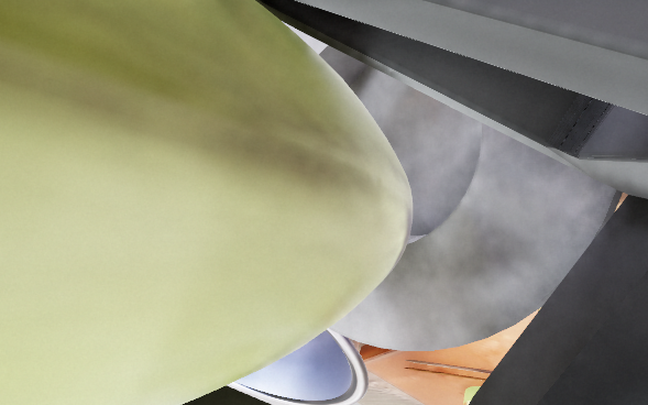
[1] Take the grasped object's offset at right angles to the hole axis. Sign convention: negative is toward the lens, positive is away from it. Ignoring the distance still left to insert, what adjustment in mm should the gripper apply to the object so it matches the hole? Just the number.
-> -6.5

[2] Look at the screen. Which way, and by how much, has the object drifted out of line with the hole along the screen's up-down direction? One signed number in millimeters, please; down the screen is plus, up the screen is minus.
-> +18.8 mm

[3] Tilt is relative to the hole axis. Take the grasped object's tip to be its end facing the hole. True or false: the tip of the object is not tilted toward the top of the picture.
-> True
